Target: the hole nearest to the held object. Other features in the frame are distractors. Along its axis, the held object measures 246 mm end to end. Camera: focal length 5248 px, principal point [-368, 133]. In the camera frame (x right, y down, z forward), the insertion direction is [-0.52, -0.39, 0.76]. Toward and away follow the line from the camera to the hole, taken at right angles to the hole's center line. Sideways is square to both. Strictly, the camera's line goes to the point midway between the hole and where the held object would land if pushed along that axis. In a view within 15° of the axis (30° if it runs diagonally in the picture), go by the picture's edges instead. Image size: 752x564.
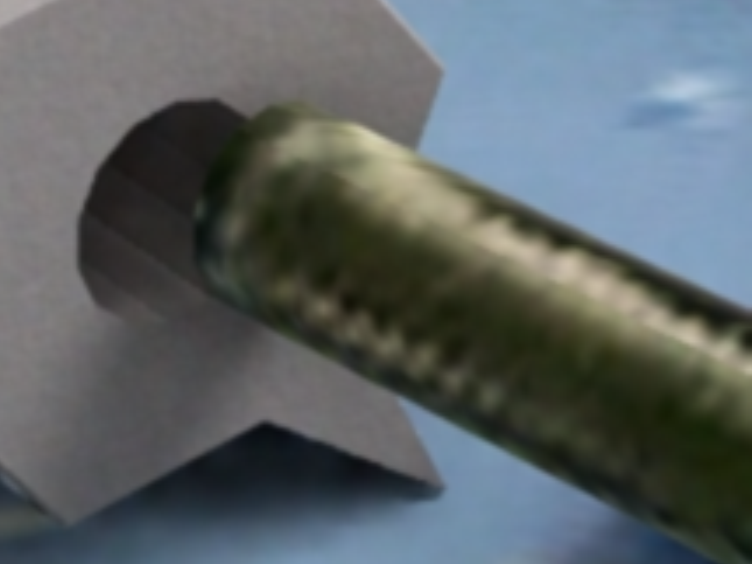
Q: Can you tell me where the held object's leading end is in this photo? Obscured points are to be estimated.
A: [268, 205]

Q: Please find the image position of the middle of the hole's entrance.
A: [172, 212]

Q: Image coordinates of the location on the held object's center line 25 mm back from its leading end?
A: [425, 282]

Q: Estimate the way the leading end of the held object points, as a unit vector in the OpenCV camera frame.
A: [-0.60, -0.33, 0.72]

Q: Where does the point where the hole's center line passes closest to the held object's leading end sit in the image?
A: [185, 221]

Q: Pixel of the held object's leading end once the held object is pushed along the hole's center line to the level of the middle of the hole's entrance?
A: [255, 196]

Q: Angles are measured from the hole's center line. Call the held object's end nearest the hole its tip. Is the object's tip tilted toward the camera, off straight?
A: Yes.

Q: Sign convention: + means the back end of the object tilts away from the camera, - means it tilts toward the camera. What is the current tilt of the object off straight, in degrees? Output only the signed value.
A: +3

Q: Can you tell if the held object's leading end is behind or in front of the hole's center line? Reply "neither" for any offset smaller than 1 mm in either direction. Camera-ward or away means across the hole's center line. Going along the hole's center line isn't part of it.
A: behind

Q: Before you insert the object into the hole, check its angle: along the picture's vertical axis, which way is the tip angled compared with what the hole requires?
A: Down

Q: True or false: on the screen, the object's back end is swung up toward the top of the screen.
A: True
